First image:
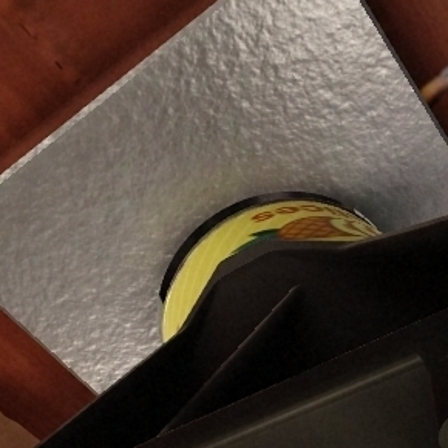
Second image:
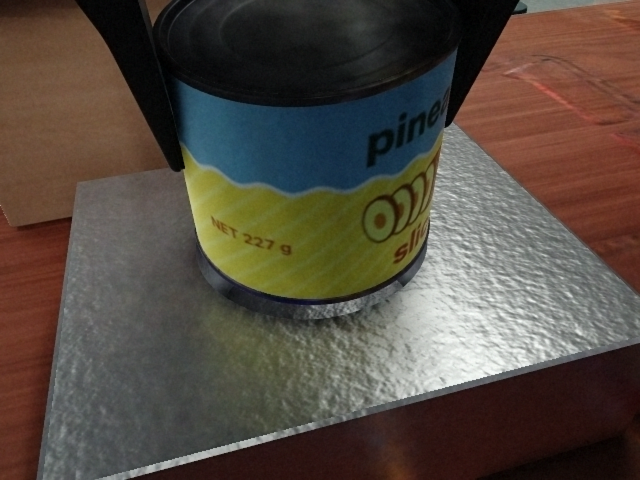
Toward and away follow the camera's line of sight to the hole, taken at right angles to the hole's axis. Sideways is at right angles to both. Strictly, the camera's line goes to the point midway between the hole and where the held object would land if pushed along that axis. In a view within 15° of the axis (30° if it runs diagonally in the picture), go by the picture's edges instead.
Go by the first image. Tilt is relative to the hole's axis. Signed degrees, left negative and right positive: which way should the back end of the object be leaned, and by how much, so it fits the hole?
-6°
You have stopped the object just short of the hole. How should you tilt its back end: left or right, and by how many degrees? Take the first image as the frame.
Left, 6°
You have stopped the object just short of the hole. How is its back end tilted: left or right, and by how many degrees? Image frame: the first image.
Right, 6°
